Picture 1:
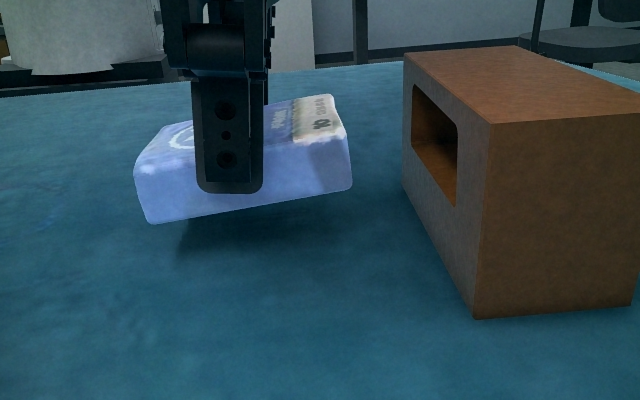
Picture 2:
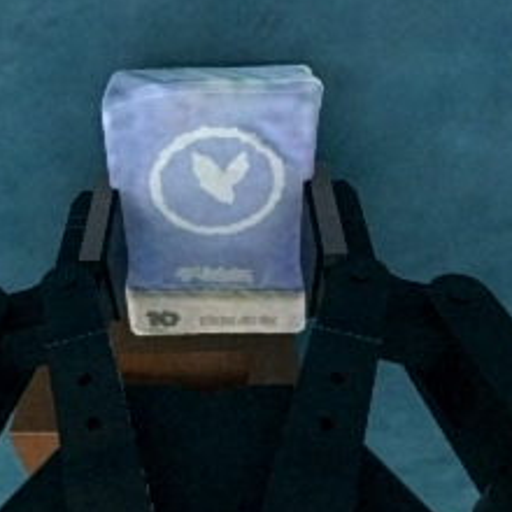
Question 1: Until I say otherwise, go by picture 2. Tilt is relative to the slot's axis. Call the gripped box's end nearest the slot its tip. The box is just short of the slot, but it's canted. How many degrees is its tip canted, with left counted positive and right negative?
+2°

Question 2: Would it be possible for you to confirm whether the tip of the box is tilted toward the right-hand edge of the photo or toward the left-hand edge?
It is tilted toward the left-hand edge.

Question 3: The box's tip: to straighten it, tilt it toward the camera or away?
Away, by 7°.

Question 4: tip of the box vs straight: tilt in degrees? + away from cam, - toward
-7°

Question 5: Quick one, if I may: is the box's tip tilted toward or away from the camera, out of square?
Toward

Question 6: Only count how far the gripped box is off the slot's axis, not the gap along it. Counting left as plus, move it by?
18.8 mm

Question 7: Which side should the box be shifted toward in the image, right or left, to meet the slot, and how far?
Left, 18.8 mm

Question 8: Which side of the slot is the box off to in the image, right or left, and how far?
Right, 18.8 mm

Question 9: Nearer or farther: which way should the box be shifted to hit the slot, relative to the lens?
Nearer
